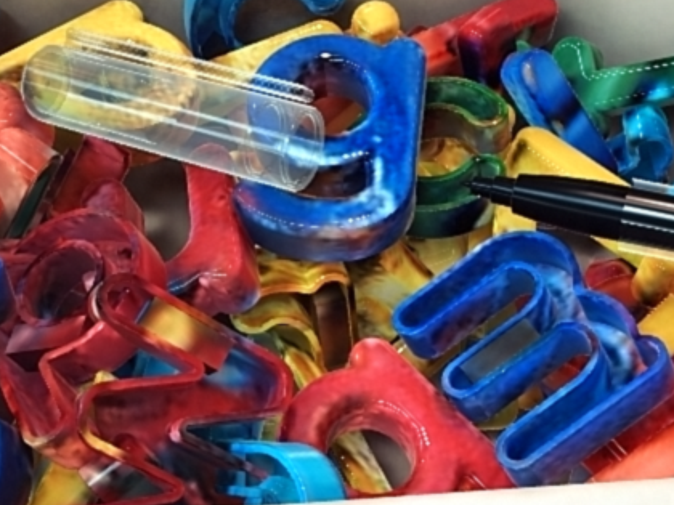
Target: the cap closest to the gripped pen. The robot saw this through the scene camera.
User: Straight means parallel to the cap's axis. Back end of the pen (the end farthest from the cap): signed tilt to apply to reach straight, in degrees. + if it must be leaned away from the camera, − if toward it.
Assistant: -6°
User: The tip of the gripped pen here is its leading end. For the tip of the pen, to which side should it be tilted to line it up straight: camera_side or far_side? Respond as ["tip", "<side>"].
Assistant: ["tip", "far_side"]
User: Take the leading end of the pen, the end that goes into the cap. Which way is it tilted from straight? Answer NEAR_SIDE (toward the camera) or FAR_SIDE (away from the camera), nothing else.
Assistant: NEAR_SIDE
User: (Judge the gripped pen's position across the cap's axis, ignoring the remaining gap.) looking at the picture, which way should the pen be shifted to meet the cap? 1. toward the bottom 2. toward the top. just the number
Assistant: 1
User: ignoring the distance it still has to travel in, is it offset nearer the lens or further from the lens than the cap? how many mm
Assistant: nearer the lens, 2.5 mm
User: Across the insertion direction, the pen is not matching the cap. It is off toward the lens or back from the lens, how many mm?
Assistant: Toward the lens, 2.5 mm.
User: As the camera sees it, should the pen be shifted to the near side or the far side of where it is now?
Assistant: the far side
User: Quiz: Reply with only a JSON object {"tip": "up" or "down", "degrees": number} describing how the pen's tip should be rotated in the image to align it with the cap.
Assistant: {"tip": "up", "degrees": 4}
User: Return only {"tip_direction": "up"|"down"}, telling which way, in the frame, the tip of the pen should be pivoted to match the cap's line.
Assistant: {"tip_direction": "up"}
